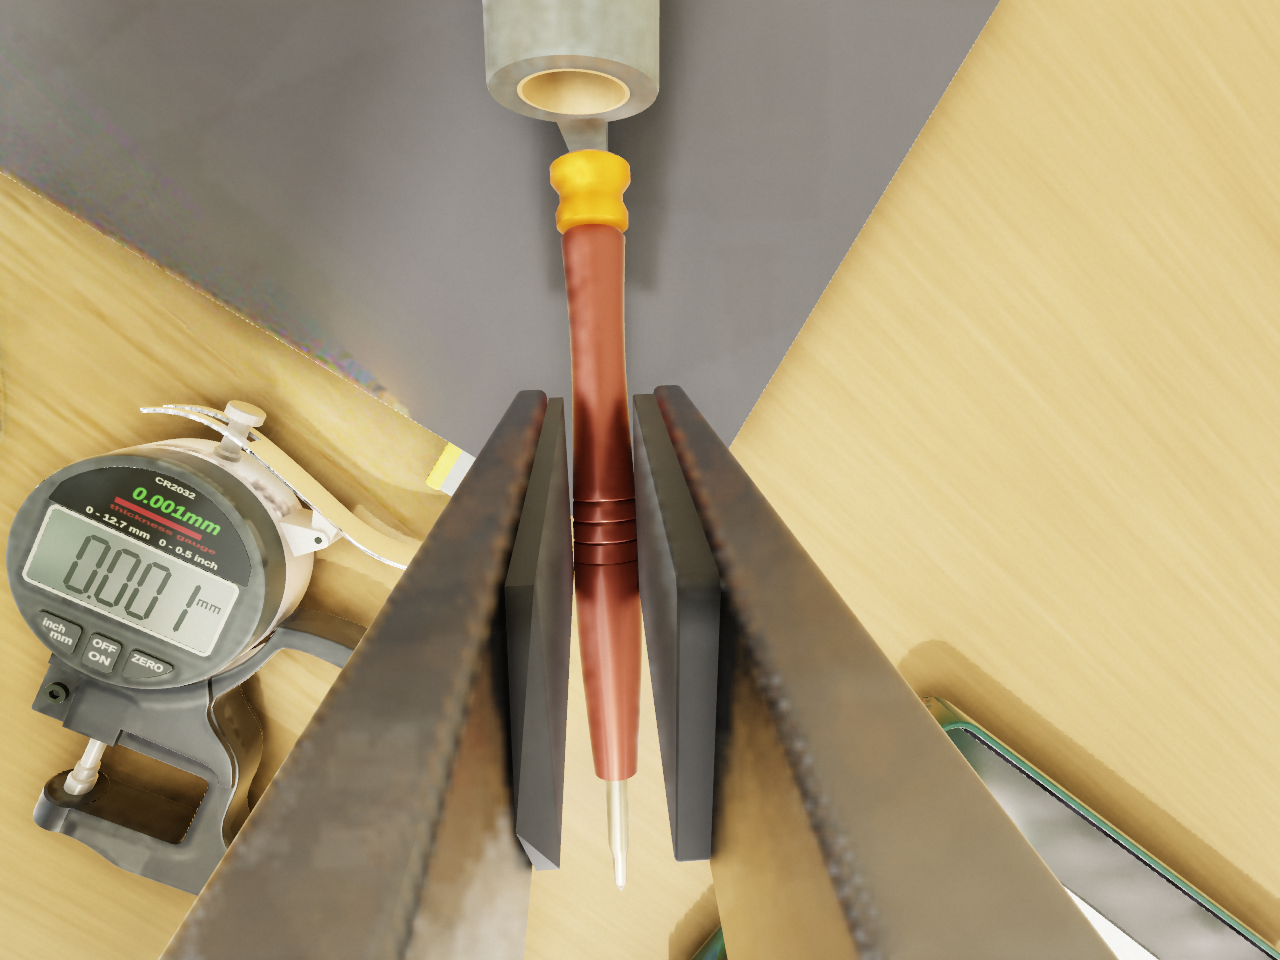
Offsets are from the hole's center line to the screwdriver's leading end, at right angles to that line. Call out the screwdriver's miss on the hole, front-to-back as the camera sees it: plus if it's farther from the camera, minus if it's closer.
+8.1 mm
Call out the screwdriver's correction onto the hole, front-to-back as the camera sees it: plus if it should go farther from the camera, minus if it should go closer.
-8.1 mm
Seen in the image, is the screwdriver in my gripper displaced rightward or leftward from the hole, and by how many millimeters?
Rightward, 2.0 mm
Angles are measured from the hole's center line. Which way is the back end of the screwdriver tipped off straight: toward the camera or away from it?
The back end is tipped toward the camera.
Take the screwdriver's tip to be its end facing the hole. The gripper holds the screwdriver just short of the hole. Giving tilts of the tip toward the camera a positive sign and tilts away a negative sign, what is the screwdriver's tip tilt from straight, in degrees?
-8°
